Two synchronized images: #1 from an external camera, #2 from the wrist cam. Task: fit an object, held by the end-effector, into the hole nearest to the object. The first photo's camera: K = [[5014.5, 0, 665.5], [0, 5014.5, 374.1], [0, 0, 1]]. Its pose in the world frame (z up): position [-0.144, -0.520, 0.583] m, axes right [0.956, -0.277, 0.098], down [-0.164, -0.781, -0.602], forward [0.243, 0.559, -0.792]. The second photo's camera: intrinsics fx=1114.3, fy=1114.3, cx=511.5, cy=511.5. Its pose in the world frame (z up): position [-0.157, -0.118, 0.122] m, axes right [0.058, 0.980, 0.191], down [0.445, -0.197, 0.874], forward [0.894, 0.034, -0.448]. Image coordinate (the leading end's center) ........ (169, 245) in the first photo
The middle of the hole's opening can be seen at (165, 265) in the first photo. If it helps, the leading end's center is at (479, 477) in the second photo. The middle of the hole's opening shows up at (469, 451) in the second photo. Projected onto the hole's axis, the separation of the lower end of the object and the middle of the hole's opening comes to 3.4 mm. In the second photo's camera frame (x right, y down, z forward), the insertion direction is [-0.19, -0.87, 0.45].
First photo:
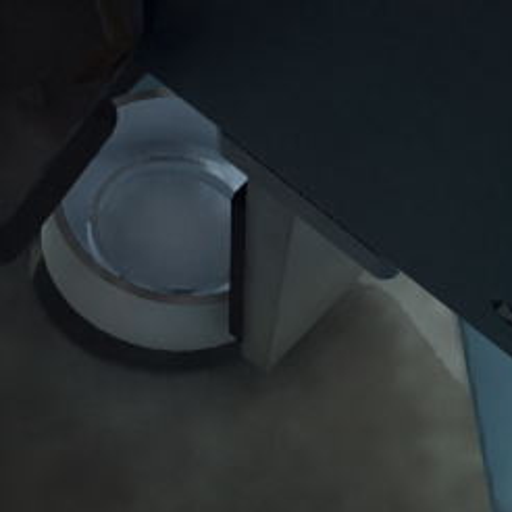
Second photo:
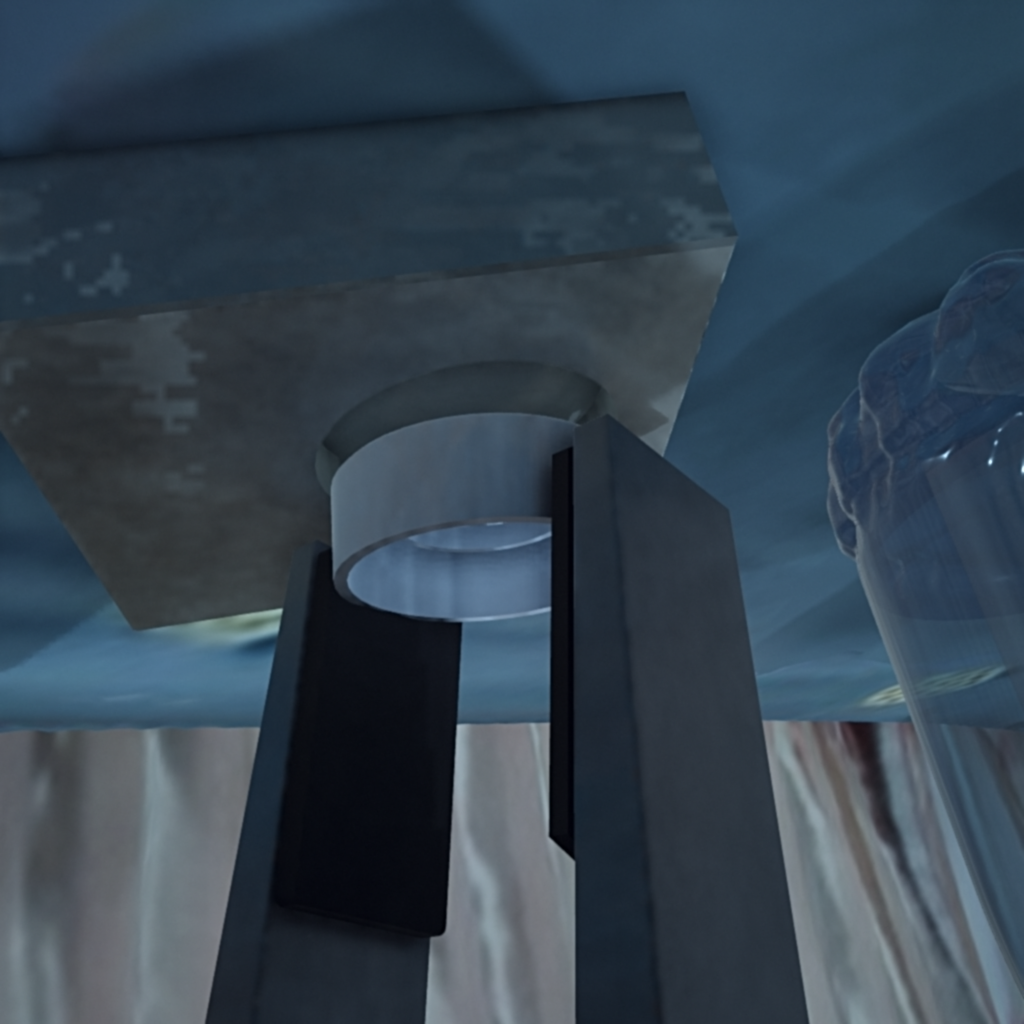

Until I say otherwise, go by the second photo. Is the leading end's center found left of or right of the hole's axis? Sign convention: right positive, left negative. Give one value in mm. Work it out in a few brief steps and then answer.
Leading end at (479, 477), hole at (469, 451)
Gap along the axis ≈ 3.4 mm
Pushed straight in, it lands at (474, 453)
Its miss has a component of 4.5 px right
Scale that way ≈ 8.51 px/mm
Offset = 4.5 / 8.51 = 0.5 mm
Answer: +0.5
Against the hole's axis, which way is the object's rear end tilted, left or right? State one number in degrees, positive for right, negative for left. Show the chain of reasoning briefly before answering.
Leading end at (479, 477)
10 mm back along its center line: (486, 558)
If it were straight, that would be at (495, 554)
The difference has a component of 9.7 px left
At about 8.87 px/mm, that's 9.7 / 8.87 = 1.1 mm
Its rear end leans asin(1.1 / 10) = 6° that way, so its leading end points right
Answer: -6
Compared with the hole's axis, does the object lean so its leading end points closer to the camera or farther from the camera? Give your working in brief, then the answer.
If it were straight, the object would be seen about 61° from end-on
It's seen about 66° from end-on
Its rear end leans 66 - 61 = 5° farther from the camera, so its leading end points closer to the camera
Answer: closer
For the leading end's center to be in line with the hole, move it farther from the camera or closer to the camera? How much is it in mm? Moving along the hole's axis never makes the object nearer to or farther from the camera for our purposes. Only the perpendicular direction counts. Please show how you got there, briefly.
The second photo: leading end at (479, 477), hole at (469, 451)
The first photo: leading end at (169, 245), hole at (165, 265)
Let g be the gap along the axis, d the offset away from the second photo's camera, and s the offset to the right in the second photo
s ≈ 0.5 mm
In the second photo it looks 3.3 mm out along the axis: 0.87 g + 0.5 d = 3.3
In the first photo it looks 0.5 mm across the axis (right is positive): 0.97 d - 0.25 s = 0.5
Solving: g = 3.4 mm, d = 0.6 mm
Answer: 0.6 mm closer
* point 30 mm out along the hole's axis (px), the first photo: (169, 120)
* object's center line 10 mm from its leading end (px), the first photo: (178, 204)
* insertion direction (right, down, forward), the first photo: [-0.10, 0.60, 0.79]
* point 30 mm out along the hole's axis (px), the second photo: (518, 693)
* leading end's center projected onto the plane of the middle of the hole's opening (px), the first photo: (168, 261)
